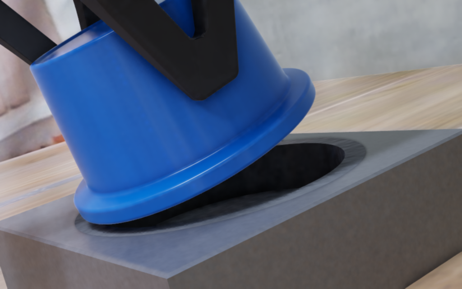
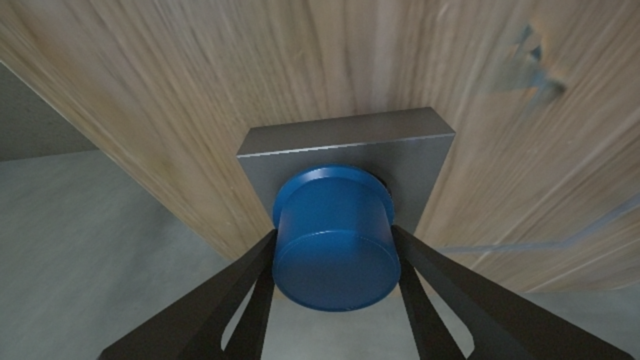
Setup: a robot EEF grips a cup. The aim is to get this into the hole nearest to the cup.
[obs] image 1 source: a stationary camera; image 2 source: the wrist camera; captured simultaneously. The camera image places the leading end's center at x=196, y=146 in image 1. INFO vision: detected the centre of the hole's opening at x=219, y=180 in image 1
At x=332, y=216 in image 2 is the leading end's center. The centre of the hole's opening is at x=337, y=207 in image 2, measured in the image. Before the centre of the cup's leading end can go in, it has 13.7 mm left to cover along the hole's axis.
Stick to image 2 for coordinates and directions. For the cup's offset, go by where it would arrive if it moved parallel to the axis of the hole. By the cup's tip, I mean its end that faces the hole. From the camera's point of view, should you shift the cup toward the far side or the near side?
The far side
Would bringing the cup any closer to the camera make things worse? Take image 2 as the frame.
Yes
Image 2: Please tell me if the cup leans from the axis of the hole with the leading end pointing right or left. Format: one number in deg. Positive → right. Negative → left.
-1
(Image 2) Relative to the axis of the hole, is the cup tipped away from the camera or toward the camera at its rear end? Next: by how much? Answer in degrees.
16 deg toward
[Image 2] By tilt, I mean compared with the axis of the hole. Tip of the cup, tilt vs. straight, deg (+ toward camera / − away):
-16°
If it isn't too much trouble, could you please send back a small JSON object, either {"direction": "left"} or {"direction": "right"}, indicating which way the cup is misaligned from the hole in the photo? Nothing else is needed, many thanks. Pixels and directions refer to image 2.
{"direction": "left"}
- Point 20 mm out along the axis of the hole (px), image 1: x=204, y=121
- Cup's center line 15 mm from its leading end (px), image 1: x=173, y=105
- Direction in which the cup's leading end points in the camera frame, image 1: [0.45, 0.84, 0.30]
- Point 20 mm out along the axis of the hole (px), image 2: x=338, y=230
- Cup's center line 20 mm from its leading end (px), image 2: x=333, y=238
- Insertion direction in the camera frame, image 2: [0.01, -0.70, 0.71]
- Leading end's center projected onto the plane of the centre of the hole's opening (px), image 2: x=331, y=201
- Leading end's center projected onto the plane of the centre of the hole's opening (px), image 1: x=207, y=188
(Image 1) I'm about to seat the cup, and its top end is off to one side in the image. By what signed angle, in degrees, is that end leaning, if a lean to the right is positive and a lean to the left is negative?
-14°
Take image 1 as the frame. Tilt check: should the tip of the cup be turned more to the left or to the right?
left
